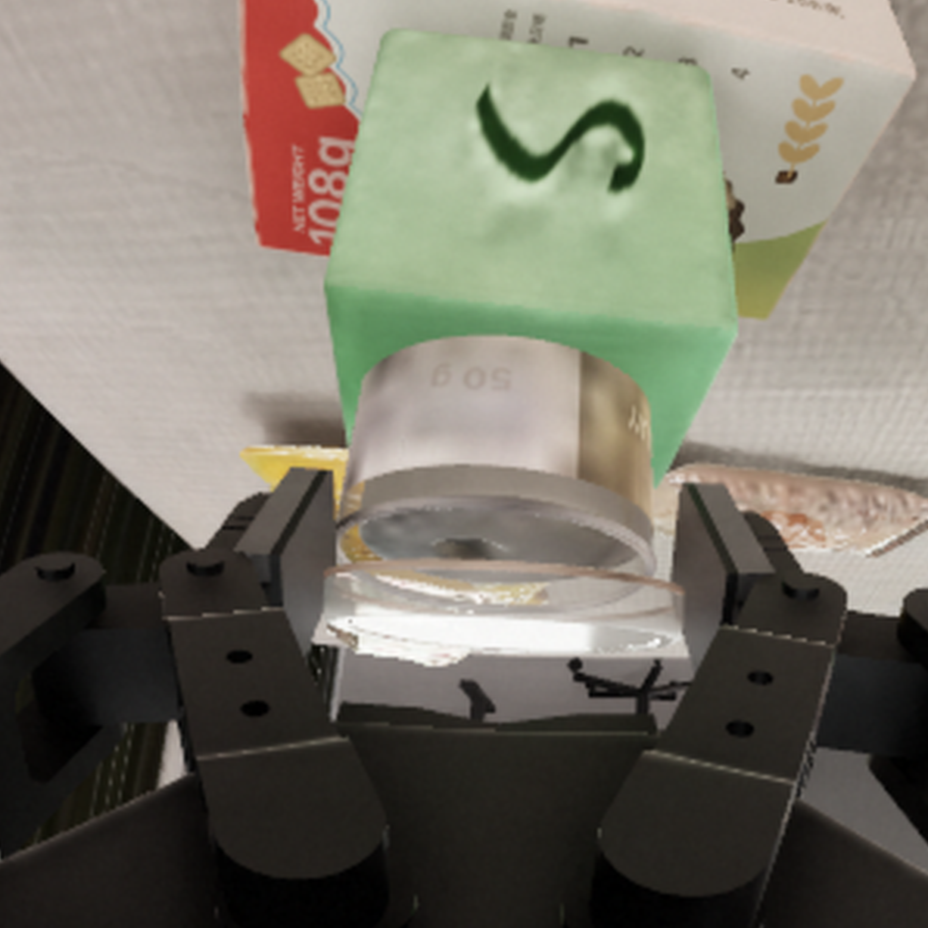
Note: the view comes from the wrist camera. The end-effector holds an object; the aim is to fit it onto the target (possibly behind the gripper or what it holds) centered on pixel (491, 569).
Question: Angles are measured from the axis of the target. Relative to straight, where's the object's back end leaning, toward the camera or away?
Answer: It's leaning away from the camera.
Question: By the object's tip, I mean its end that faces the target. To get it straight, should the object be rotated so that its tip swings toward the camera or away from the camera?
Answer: Away from the camera
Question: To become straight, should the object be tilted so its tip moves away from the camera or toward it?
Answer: It should be tilted so its tip moves away from the camera.
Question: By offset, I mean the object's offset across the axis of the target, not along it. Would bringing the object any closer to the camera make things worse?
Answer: Yes
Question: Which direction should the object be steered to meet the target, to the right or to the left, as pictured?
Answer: It should be steered to the left.
